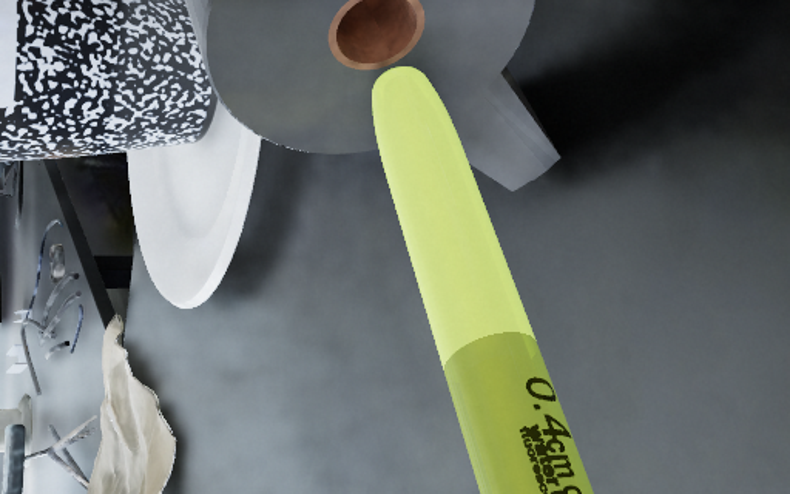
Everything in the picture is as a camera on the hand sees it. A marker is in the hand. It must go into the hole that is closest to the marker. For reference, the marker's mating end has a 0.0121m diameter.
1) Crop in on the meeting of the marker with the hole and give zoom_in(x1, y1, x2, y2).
zoom_in(210, 0, 590, 380)
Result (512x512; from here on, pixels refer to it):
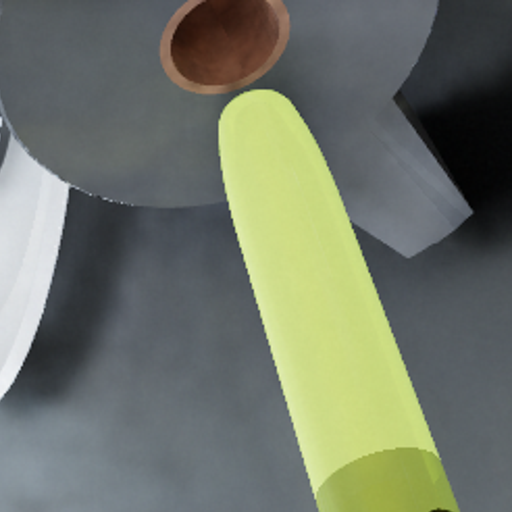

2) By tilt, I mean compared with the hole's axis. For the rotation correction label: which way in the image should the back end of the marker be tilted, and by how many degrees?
Right, 5°

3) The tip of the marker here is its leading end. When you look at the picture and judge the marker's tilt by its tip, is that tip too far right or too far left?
The tip is too far right.

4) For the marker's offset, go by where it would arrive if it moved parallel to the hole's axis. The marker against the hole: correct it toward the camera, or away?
toward the camera

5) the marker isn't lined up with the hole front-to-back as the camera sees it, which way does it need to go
forward, toward the camera
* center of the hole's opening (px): (225, 40)
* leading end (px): (254, 114)
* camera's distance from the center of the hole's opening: 15.0 cm
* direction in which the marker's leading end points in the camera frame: [-0.23, -0.79, 0.57]
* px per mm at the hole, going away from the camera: 6.6
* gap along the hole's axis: 4.7 mm
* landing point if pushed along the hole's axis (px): (242, 88)
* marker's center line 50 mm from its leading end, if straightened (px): (416, 457)
